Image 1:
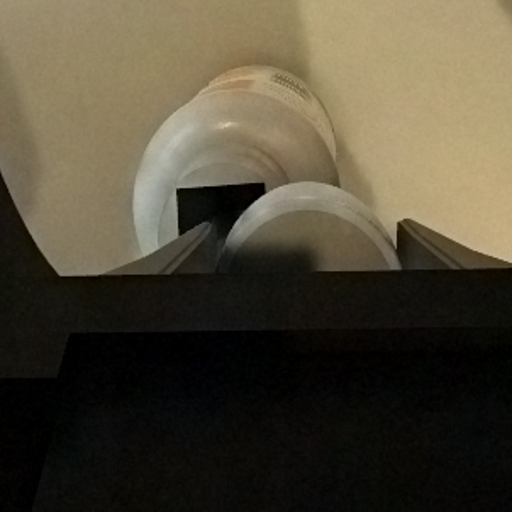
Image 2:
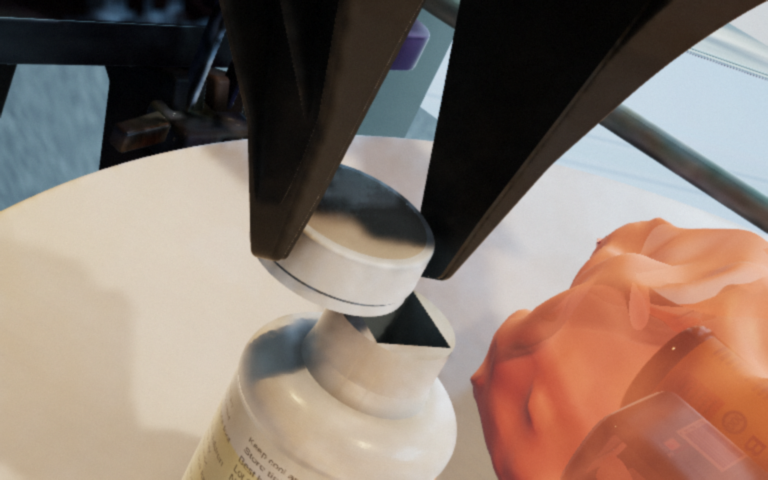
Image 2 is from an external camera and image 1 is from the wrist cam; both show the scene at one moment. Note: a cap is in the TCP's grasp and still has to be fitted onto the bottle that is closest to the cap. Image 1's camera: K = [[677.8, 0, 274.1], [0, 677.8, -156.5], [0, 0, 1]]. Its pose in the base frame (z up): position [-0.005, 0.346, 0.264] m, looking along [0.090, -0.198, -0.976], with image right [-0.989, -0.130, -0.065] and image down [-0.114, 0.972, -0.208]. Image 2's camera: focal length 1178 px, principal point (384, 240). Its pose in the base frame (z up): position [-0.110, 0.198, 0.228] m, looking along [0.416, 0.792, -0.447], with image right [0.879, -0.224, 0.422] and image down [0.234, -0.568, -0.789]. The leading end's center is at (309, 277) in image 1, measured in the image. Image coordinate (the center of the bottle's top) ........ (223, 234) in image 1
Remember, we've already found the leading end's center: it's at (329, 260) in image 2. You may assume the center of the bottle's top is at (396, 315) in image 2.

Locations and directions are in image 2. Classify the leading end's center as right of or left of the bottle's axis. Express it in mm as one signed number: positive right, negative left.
-19
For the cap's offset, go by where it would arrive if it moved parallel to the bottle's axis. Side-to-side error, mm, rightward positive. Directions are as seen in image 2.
-19 mm
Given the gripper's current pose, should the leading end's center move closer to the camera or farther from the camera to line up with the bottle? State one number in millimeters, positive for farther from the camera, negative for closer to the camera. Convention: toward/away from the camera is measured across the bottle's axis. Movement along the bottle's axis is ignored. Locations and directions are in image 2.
7
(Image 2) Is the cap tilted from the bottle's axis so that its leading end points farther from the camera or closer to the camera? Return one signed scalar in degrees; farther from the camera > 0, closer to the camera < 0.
1
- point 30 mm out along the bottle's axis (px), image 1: (201, 290)
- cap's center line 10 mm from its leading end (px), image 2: (346, 225)
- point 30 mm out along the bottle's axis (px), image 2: (453, 212)
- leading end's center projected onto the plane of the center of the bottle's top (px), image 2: (314, 289)
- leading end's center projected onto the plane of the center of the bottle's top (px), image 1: (310, 262)
